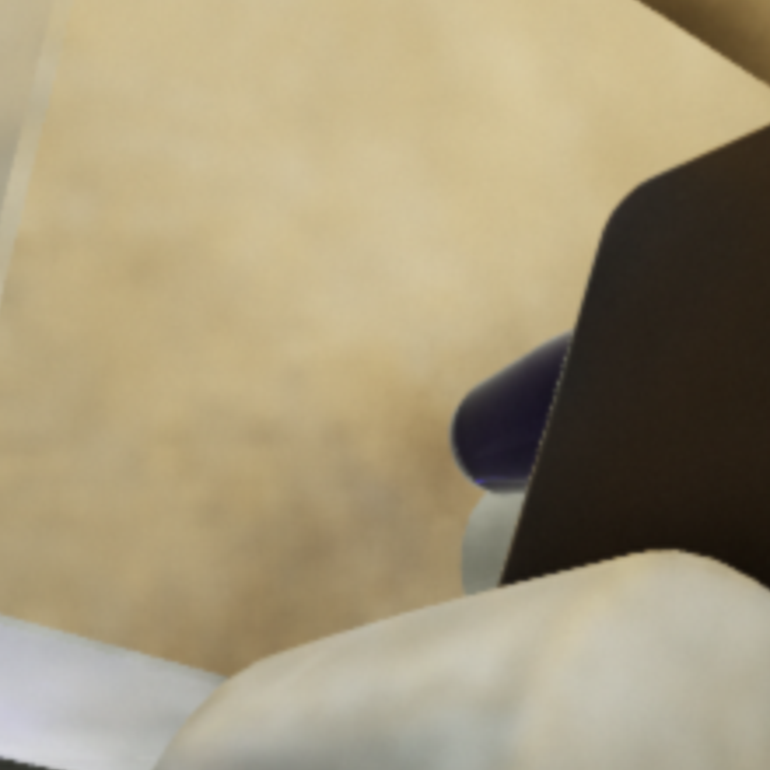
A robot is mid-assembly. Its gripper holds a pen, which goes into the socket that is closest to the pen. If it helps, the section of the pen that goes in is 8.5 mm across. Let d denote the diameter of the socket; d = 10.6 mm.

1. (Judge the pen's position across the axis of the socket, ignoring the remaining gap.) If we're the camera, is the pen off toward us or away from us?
toward us
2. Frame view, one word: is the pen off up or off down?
up
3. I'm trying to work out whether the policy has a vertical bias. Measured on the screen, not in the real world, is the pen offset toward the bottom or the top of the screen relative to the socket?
Top
